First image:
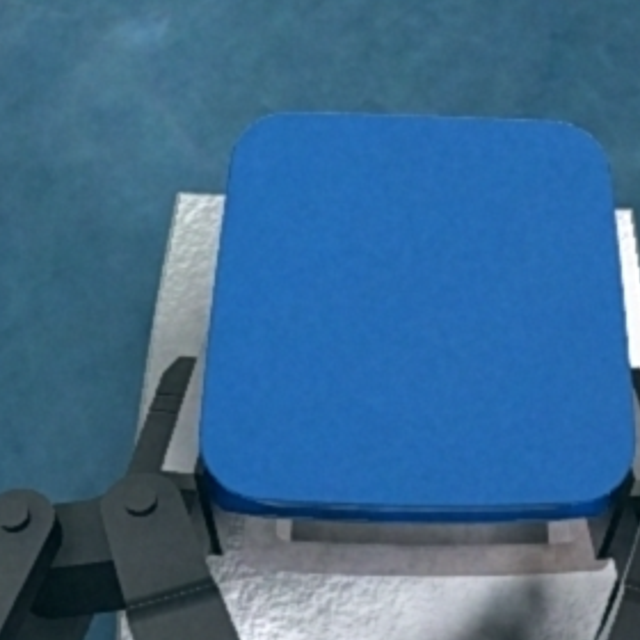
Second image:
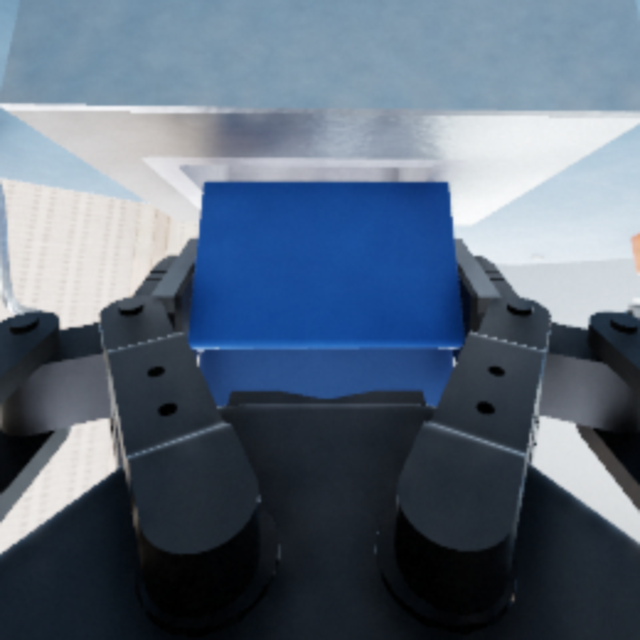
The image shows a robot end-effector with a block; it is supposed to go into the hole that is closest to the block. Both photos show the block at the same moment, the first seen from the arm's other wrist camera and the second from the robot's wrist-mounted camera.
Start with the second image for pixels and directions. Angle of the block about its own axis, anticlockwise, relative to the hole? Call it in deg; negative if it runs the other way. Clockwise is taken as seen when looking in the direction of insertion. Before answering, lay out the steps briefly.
Across its leading end, its midline runs from [223, 215] to [428, 215]
Matched to the hole, that would run from [223, 215] to [427, 215]
So it's rolled about 0°
Answer: 0
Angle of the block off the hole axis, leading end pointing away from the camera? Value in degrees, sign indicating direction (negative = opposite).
5
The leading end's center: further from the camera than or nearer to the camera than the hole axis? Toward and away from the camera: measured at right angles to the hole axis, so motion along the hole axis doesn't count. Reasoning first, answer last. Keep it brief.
The second image: leading end at [326, 215], hole at [309, 194]
The first image: leading end at [407, 378], hole at [429, 402]
Let g be the gap along the axis, d the offset away from the second image's camera, and s the offset to the right in the second image
s ≈ 5.1 mm
In the second image it looks 6.1 mm out along the axis: 0.98 g + 0.22 d = 6.1
In the first image it looks 3.8 mm out along the axis: 0.28 g + 0.93 d - 0.22 s = 3.8
Solving: g = 5.4 mm, d = 3.7 mm
Answer: further
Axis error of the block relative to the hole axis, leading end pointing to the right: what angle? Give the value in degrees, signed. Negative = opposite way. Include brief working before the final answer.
Leading end at [326, 215]
50 mm back along its center line: [326, 394]
If it were straight, that would be at [324, 392]
The difference has a component of 1.3 px to the right
At about 3.64 px/mm, that's 1.3 / 3.64 = 0.4 mm
Its back end leans asin(0.4 / 50) = 0° that way
Answer: 0
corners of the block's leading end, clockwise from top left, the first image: [274, 240], [544, 247], [556, 521], [253, 517]
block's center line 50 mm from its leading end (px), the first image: [419, 309]
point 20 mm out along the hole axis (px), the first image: [436, 375]
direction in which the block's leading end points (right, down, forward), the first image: [-0.05, 0.47, 0.88]
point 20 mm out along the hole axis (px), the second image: [308, 261]
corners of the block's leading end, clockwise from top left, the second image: [201, 180], [451, 180], [412, 239], [238, 239]
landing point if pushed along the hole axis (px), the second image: [326, 197]
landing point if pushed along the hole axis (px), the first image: [406, 386]
